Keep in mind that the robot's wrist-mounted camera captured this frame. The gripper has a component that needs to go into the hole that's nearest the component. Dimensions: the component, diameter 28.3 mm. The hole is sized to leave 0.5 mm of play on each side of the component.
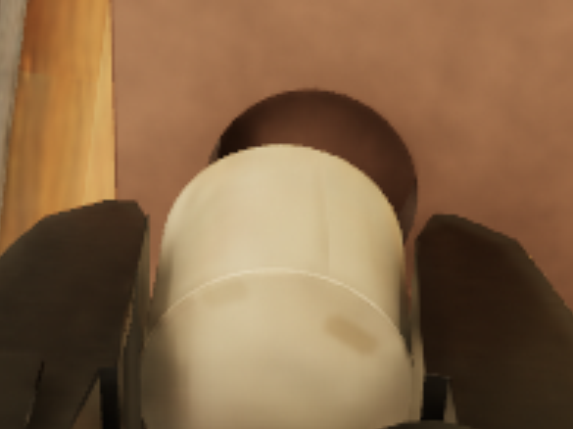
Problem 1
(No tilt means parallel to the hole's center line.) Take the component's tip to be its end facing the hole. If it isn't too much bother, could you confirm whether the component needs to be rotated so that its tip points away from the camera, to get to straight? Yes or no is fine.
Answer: Yes

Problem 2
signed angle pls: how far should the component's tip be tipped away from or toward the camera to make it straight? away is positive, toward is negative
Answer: +9°

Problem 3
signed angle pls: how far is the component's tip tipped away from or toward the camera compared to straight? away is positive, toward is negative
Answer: -9°

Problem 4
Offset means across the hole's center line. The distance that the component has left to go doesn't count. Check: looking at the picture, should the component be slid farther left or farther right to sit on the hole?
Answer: Farther right

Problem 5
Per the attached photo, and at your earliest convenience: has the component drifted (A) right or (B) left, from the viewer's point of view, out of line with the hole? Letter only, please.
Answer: B

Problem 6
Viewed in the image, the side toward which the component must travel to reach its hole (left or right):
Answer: Right

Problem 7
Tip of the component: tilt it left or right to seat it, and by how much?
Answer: Right by 4°

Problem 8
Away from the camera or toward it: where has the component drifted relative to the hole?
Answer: Toward it

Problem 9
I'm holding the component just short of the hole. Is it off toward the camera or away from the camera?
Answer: It's off toward the camera.

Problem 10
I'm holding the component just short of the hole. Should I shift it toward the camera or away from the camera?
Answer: I should shift it away from the camera.
